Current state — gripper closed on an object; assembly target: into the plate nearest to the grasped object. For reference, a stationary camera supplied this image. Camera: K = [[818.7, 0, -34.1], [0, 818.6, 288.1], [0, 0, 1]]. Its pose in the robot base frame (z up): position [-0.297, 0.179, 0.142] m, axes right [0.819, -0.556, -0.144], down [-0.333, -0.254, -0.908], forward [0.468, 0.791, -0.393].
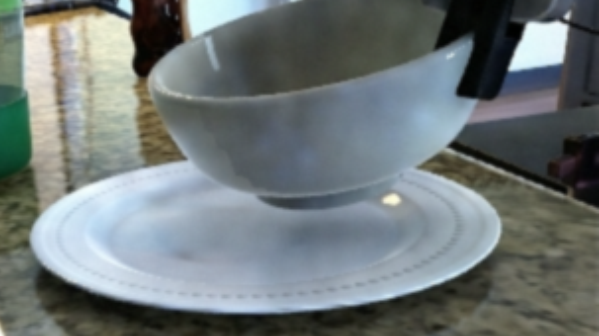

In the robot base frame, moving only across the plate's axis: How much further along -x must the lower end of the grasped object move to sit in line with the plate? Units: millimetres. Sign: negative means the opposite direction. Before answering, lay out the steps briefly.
Move right ≈ -28.5 mm, along [0.59, -0.81, 0.00]
Move to the far side ≈ -16.5 mm, along [0.81, 0.59, 0.00]
x: -28.5 × 0.59 + -16.5 × 0.81 = -30.2 mm
=> 30.2
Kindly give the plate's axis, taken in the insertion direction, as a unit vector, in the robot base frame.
[0.00, 0.00, -1.00]
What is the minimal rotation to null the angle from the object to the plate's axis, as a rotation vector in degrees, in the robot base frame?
[2, 10, 0]
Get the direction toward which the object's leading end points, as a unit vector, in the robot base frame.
[0.17, -0.03, -0.98]
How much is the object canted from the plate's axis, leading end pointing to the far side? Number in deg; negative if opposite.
7
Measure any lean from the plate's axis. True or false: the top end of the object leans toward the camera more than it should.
True
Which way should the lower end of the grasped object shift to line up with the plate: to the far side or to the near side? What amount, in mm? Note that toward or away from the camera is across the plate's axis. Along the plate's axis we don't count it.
Hard to tell from this view: probably between 19.0 mm to the near side and 8.0 mm to the near side. I'd look again from closer, or from another side.
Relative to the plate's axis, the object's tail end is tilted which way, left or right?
Left
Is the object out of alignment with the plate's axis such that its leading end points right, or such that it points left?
Right
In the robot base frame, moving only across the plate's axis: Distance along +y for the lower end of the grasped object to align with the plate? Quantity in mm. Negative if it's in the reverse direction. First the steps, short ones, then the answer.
Move right ≈ -28.5 mm, along [0.59, -0.81, 0.00]
Move to the far side ≈ -16.5 mm, along [0.81, 0.59, 0.00]
y: -28.5 × -0.81 + -16.5 × 0.59 = 13.4 mm
=> 13.4
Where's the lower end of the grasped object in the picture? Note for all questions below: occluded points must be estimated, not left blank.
[325, 178]
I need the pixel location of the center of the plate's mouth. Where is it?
[255, 216]
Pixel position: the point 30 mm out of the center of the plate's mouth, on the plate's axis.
[254, 149]
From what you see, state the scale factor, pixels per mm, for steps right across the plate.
2.4
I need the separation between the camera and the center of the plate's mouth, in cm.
38.0 cm
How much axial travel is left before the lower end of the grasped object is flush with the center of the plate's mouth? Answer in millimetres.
11.0 mm
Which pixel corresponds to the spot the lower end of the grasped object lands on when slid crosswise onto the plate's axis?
[255, 192]
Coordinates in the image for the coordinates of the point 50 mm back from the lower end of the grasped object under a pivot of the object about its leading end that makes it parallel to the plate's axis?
[329, 61]
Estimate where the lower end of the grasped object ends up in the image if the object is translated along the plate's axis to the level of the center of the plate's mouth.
[325, 202]
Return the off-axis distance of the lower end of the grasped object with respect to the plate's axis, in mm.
32.9 mm
